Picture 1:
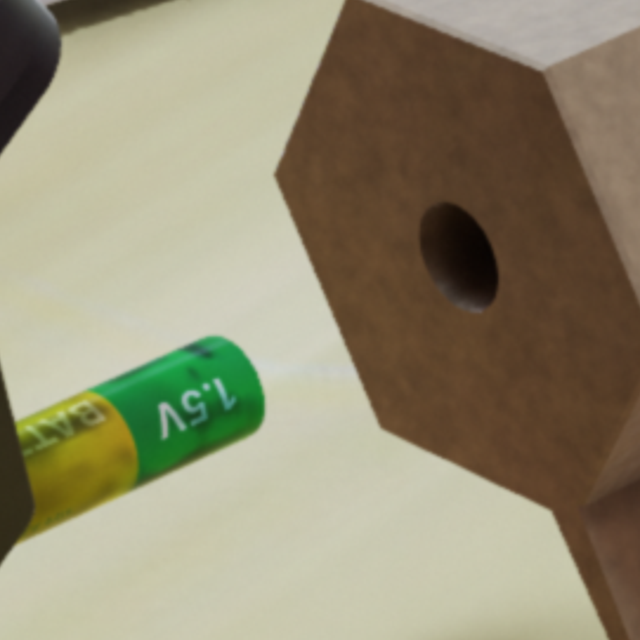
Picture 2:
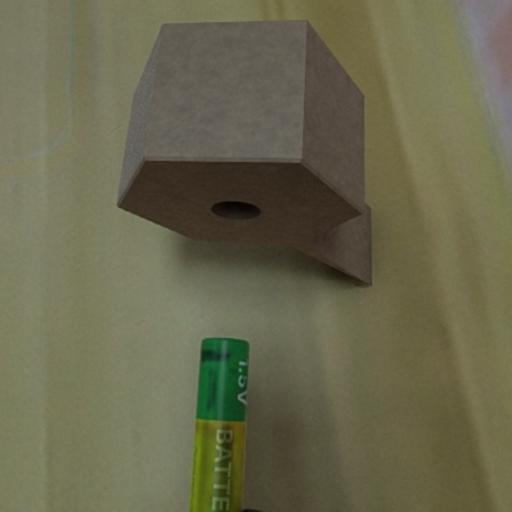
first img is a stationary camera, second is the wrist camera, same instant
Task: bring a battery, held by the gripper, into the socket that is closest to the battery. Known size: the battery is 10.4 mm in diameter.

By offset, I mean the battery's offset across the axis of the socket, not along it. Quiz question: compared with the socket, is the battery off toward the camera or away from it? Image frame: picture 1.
Away from it

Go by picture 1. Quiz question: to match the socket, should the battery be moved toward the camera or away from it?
Toward it

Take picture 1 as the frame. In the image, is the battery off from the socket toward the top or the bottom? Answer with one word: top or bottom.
bottom

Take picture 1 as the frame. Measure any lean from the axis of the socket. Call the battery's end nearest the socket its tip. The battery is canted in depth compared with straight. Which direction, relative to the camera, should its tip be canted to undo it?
Toward the camera
